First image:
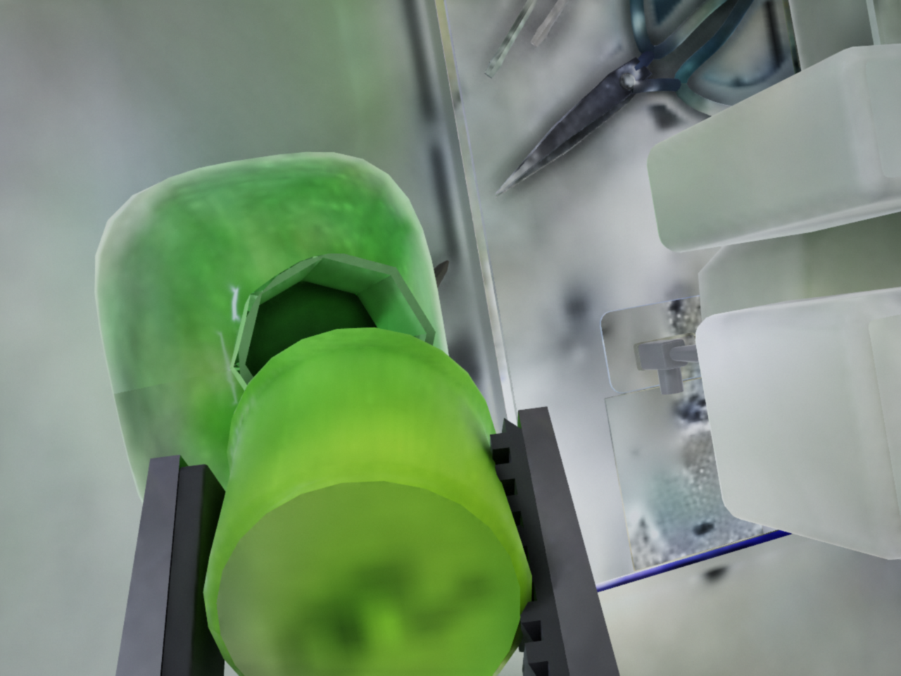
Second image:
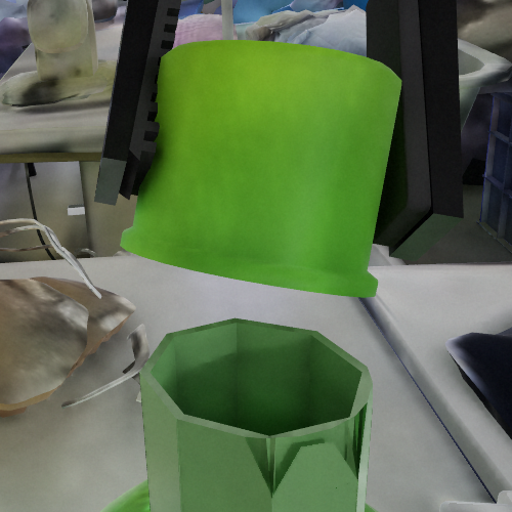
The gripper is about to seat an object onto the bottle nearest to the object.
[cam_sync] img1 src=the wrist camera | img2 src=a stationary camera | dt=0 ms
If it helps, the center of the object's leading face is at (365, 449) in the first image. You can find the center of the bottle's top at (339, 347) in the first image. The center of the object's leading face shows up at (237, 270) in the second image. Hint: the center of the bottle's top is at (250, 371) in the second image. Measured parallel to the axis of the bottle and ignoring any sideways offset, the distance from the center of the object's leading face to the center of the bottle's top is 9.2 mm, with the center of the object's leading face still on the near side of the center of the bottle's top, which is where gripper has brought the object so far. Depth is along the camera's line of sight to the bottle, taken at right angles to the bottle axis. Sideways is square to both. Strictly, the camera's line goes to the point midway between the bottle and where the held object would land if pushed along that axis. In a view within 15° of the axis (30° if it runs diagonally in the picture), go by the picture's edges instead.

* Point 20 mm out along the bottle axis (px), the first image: (365, 343)
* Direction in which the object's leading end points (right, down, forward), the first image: [-0.06, -0.32, 0.95]
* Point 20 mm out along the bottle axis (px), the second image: (248, 247)
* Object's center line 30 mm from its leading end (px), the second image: (284, 82)
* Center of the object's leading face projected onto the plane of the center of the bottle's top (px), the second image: (238, 320)
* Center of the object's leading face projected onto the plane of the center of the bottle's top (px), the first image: (353, 443)
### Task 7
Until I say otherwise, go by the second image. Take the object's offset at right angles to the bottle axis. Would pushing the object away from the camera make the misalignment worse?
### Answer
Yes
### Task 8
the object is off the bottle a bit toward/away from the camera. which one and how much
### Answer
away, 14.6 mm
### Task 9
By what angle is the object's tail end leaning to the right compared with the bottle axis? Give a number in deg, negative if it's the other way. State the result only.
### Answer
14
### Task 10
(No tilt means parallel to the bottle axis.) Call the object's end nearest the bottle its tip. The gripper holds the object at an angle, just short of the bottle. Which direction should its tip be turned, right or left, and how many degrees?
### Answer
Right, 14 degrees
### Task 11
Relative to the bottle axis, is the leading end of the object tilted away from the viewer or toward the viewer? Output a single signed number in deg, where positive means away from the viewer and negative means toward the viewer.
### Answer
-21
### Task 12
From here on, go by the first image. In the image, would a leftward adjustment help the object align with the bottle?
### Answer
Yes
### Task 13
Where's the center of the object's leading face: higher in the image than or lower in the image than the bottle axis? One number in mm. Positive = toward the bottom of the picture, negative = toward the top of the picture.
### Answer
14.6
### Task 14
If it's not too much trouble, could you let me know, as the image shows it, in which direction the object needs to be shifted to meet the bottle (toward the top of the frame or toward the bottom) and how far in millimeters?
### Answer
Toward the top of the frame, 14.6 mm
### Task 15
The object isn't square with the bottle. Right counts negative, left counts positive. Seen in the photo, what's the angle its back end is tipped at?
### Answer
13°
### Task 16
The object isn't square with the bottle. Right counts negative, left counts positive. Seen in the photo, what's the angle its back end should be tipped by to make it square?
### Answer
-13°
